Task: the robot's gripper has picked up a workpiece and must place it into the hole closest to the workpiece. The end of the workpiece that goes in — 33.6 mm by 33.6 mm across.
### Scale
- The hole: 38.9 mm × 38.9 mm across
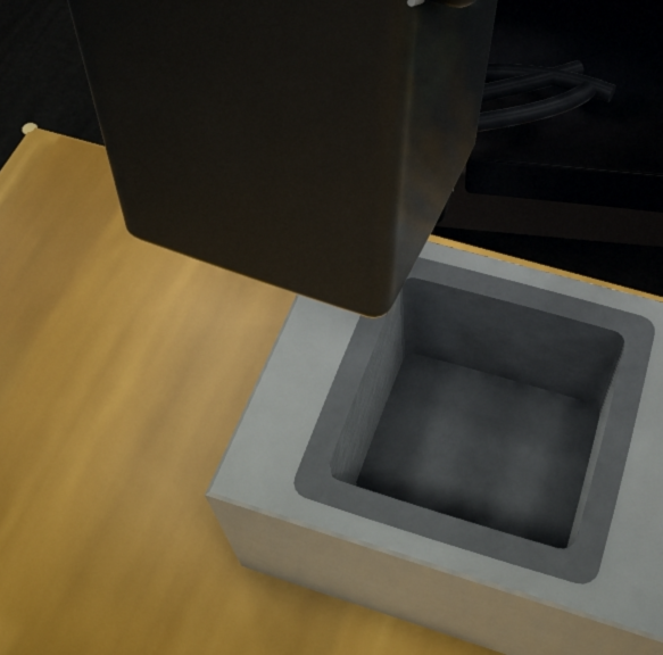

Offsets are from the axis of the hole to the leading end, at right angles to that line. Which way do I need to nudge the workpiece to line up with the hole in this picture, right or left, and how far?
Right, 22.9 mm
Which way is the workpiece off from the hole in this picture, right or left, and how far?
Left, 22.9 mm
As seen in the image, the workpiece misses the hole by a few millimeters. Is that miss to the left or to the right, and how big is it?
To the left, 22.9 mm
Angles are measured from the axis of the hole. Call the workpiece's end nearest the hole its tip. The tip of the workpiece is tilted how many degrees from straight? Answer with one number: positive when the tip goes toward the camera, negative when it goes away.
+6.5°
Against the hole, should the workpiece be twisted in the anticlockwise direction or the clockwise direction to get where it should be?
anticlockwise
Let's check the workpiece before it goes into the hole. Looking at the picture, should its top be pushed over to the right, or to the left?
Left
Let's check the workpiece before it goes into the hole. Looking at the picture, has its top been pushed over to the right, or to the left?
Right
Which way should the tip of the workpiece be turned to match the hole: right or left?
Right
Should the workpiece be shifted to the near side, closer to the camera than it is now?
Yes
